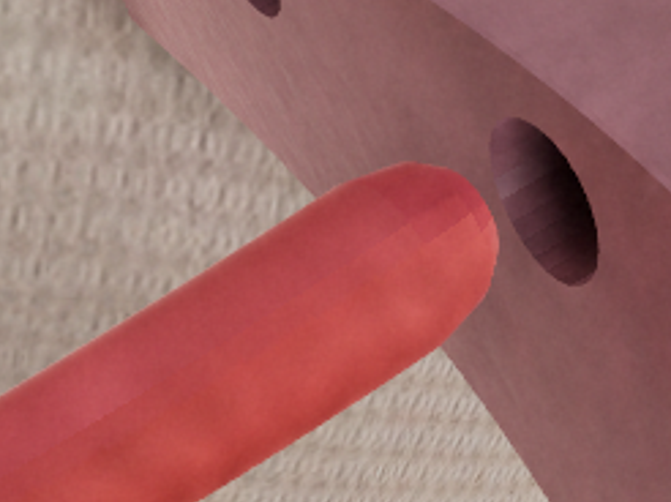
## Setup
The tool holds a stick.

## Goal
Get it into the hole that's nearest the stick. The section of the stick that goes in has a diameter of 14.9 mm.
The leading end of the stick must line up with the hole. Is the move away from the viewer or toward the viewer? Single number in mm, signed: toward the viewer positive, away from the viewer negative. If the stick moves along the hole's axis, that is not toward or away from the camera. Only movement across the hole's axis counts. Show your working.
Leading end at [460, 218], hole at [542, 202]
Gap along the axis ≈ 9.6 mm
Pushed straight in, it lands at [540, 173]
Its miss has a component of 11.7 px toward the viewer
Scale that way ≈ 5.24 px/mm
Offset = 11.7 / 5.24 = 2.2 mm
So: -2.2

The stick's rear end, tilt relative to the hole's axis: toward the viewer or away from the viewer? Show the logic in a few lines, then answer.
If it were straight, the stick would be seen about 65° from end-on
It's seen about 54° from end-on
Its rear end leans 65 - 54 = 11° toward the viewer, so its leading end points away from the viewer
So: Toward

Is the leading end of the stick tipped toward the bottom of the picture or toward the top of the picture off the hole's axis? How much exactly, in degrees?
Up, 3°

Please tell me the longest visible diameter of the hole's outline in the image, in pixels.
185 px

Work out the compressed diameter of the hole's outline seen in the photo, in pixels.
80 px

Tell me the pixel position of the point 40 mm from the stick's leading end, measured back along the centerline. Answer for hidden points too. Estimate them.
[67, 460]
